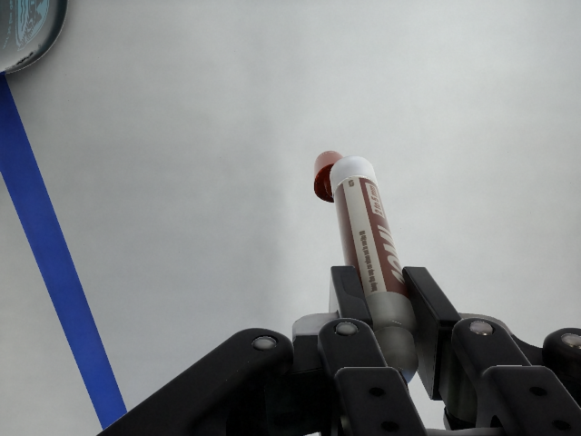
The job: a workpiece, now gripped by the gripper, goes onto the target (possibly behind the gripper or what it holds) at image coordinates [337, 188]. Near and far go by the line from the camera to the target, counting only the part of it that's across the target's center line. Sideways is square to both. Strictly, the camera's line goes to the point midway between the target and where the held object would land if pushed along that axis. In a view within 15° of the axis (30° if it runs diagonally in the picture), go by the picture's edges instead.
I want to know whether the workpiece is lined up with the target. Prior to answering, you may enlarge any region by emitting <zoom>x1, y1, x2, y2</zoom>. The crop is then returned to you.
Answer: <zoom>280, 110, 400, 230</zoom>
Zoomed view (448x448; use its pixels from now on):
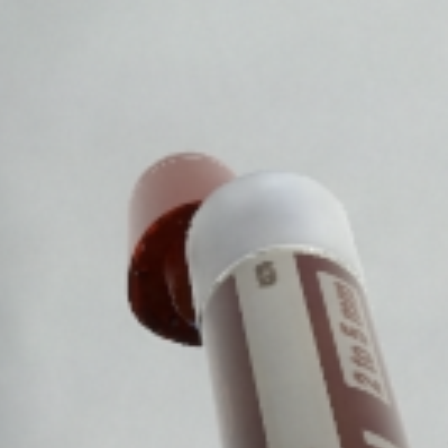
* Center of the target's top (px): x=213, y=293
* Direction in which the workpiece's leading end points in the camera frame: [-0.02, -0.55, 0.83]
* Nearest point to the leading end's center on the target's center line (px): x=222, y=322
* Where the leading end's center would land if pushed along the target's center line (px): x=257, y=215
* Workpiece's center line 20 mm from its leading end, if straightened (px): x=295, y=314

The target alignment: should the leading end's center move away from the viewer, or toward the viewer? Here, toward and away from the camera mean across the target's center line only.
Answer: Away
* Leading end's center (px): x=267, y=242

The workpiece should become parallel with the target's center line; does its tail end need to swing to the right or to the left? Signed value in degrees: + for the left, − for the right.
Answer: -4.0

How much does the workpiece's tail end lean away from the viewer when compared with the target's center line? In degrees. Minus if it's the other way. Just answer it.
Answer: +7.6

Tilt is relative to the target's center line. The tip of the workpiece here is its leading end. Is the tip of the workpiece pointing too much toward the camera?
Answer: Yes
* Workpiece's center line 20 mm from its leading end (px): x=289, y=340
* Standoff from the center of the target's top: 8.5 mm
